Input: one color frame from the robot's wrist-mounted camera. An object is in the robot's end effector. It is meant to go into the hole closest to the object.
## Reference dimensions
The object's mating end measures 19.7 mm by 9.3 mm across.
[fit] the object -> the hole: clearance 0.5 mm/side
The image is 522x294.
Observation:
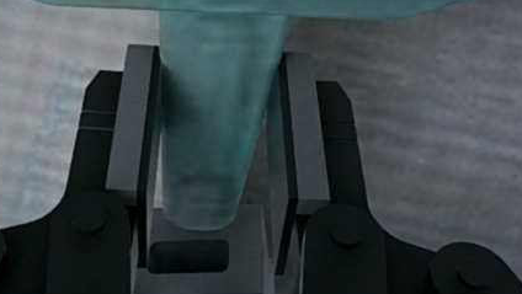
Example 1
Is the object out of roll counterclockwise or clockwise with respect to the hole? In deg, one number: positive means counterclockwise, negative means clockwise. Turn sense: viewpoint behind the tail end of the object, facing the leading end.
+1
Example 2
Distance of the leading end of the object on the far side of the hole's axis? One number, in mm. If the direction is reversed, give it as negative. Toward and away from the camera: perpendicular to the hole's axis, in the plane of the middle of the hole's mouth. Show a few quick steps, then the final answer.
Leading end at (198, 216), hole at (188, 256)
Gap along the axis ≈ 11.3 mm
Pushed straight in, it lands at (203, 245)
Its miss has a component of 8.2 px to the far side
Scale that way ≈ 3.13 px/mm
Offset = 8.2 / 3.13 = 2.6 mm
So: +2.6
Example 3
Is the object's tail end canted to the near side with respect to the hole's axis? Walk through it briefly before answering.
Leading end at (198, 216)
50 mm back along its center line: (213, 95)
If it were straight, that would be at (169, 61)
The difference has a component of 35.5 px to the near side
At about 3.09 px/mm, that's 35.5 / 3.09 = 11.5 mm
Its tail end leans asin(11.5 / 50) = 13° that way, so its leading end points to the far side
So: yes
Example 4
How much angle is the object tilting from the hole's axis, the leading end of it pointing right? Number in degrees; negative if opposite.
-8
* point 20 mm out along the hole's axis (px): (177, 204)
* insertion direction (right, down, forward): [0.14, 0.77, 0.62]
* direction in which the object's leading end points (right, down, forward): [-0.04, 0.64, 0.77]
